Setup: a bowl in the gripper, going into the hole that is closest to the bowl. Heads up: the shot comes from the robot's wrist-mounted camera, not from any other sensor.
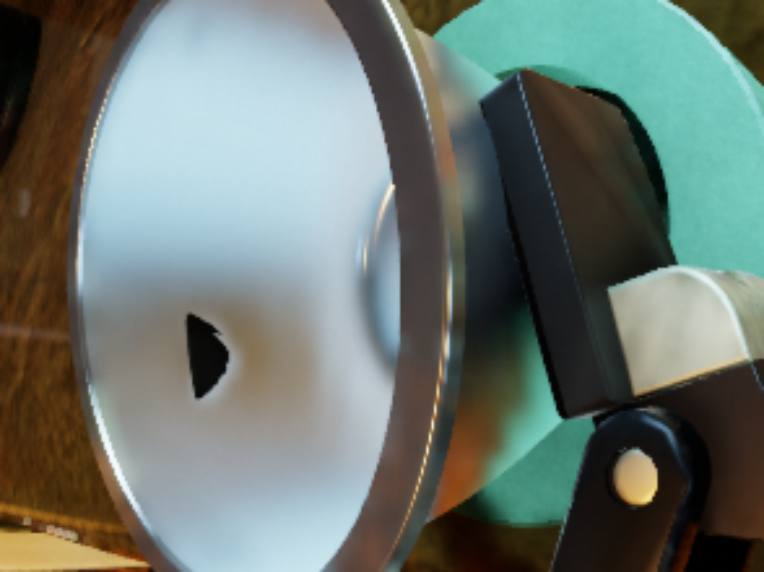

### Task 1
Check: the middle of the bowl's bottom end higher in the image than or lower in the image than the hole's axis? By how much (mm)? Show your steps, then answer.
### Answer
Leading end at [479, 275], hole at [502, 239]
Gap along the axis ≈ 5.9 mm
Pushed straight in, it lands at [500, 279]
Its miss has a component of 39.7 px toward the bottom of the picture
Scale that way ≈ 5.47 px/mm
Offset = 39.7 / 5.47 = 7.3 mm
Final answer: Lower, 7.3 mm
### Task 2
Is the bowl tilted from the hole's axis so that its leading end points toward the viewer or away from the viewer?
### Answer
Away
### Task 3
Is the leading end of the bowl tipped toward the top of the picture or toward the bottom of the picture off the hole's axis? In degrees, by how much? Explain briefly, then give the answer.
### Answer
Leading end at [479, 275]
50 mm back along its center line: [230, 278]
If it were straight, that would be at [233, 225]
The difference has a component of 52.0 px toward the bottom of the picture
At about 7.68 px/mm, that's 52.0 / 7.68 = 6.8 mm
Its rear end leans asin(6.8 / 50) = 8° that way, so its leading end points toward the top of the picture
Final answer: Up, 8 degrees
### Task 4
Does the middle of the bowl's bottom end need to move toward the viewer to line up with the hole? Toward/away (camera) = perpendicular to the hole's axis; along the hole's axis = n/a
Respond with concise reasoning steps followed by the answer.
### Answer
Leading end at [479, 275], hole at [502, 239]
Gap along the axis ≈ 5.9 mm
Pushed straight in, it lands at [500, 279]
Its miss has a component of 6.1 px toward the viewer
Scale that way ≈ 4.24 px/mm
Offset = 6.1 / 4.24 = 1.4 mm
Final answer: No
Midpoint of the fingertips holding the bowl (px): [342, 180]
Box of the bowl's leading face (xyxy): [369, 110, 625, 439]
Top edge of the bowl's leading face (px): [502, 110]
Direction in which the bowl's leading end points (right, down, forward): [0.64, 0.05, 0.77]
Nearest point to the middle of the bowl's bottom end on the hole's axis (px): [482, 233]
